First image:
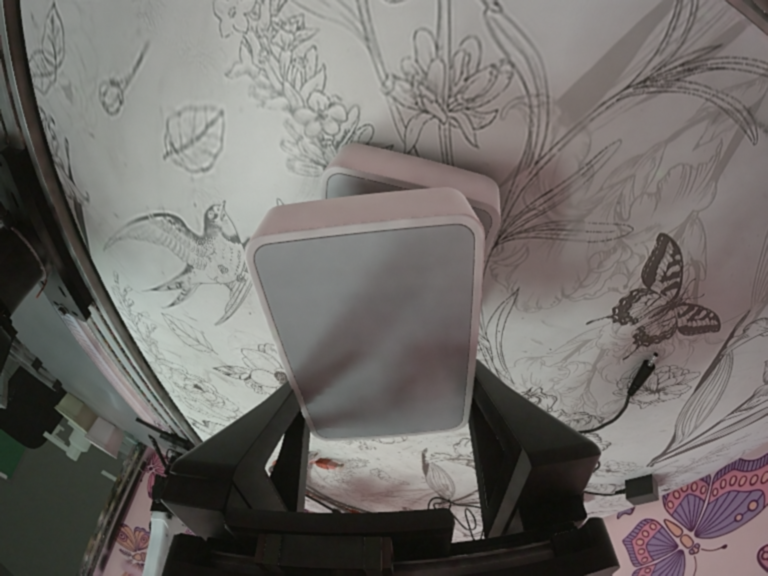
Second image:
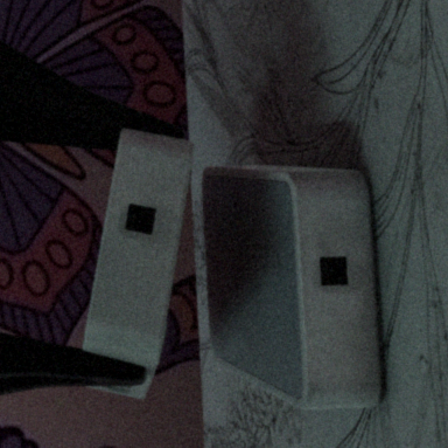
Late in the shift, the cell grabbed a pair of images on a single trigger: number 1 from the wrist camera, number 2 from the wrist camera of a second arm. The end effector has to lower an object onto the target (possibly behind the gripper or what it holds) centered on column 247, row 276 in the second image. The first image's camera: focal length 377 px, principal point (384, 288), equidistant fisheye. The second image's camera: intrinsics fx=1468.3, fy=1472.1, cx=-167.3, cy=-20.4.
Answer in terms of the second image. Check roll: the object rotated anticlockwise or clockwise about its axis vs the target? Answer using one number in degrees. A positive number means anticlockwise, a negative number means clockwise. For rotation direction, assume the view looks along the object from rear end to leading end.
15

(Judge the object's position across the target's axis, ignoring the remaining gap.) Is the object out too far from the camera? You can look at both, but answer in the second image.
Yes

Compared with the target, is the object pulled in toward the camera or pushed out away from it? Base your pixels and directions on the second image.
Pushed out

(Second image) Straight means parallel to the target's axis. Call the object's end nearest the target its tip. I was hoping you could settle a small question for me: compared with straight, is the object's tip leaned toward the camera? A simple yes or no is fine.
Yes

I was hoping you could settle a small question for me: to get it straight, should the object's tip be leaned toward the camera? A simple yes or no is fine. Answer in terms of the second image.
No

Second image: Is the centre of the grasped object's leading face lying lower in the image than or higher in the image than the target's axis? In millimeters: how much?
0 mm
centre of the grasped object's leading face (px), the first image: (377, 317)
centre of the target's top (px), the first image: (390, 282)
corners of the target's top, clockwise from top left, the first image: (319, 160), (508, 209), (436, 362), (314, 328)
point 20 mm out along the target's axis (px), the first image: (379, 317)
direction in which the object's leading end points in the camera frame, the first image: [-0.03, -0.57, 0.82]
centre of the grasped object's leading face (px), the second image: (170, 279)
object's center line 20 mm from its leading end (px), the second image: (107, 265)
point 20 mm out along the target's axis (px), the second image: (184, 277)
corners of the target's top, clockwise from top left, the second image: (199, 164), (293, 171), (308, 416), (209, 361)
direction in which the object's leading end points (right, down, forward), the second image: [0.96, 0.17, -0.22]
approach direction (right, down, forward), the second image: [1.00, -0.02, 0.02]
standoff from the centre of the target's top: 24 mm
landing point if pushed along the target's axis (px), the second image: (243, 277)
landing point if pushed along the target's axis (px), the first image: (390, 274)

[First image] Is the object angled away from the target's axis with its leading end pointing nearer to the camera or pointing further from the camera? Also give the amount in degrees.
further, 14 deg

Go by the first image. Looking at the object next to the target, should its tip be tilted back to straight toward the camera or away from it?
Its tip should be tilted back toward the camera.
